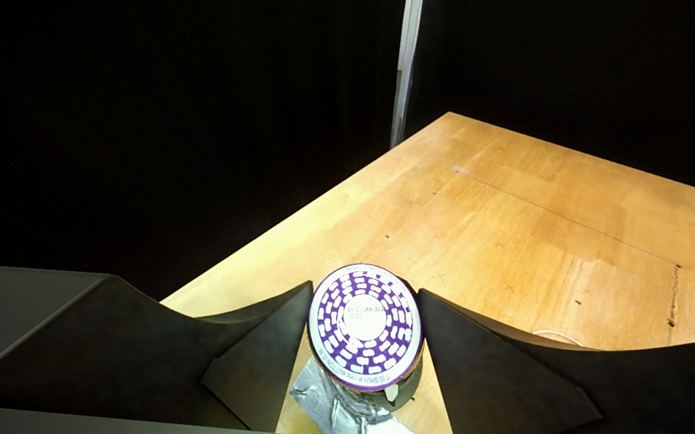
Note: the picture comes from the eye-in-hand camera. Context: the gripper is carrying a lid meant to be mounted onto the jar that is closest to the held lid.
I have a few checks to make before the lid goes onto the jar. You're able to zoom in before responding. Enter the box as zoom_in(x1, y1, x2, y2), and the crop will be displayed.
zoom_in(240, 224, 450, 434)
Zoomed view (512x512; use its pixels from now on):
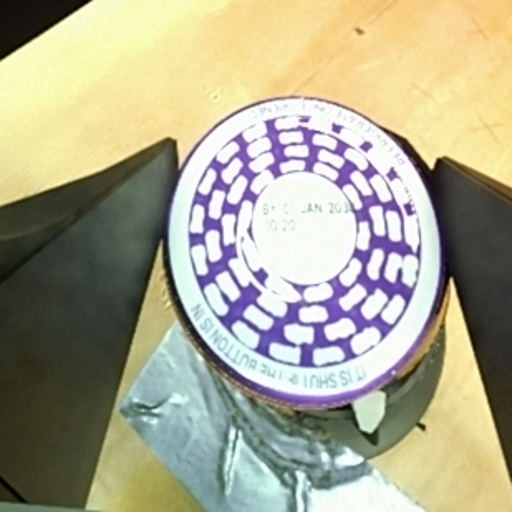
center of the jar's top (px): (338, 217)
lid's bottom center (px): (300, 231)
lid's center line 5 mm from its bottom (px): (303, 227)
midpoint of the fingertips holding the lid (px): (300, 158)
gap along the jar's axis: 7.4 mm
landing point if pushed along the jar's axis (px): (300, 239)

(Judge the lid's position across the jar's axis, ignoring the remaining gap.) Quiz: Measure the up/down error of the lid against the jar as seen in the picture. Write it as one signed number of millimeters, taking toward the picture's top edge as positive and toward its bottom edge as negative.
-5.2 mm

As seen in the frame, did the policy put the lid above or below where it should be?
Below

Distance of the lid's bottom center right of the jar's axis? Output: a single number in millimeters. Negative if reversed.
-10.1

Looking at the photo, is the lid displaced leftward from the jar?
Yes

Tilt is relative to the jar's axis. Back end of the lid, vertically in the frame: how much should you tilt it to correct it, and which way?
2°, up

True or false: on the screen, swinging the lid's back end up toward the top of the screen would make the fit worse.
False
